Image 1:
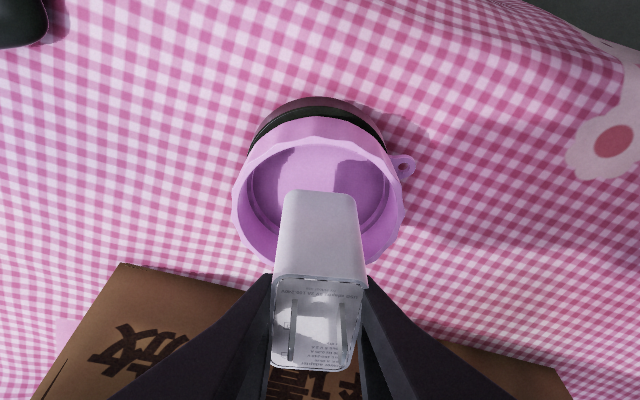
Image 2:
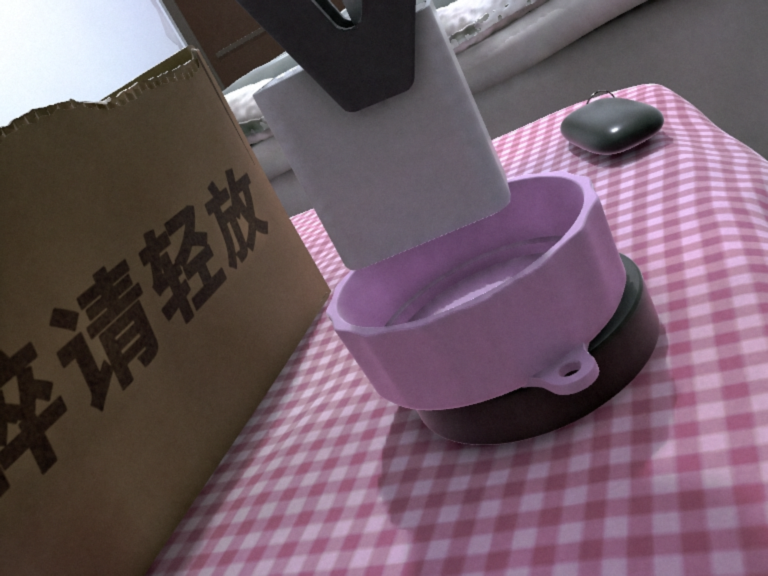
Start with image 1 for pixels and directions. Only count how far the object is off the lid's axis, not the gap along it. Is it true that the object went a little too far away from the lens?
Yes

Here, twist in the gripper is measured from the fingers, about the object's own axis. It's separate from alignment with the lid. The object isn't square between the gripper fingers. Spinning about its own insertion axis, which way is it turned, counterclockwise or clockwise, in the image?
clockwise
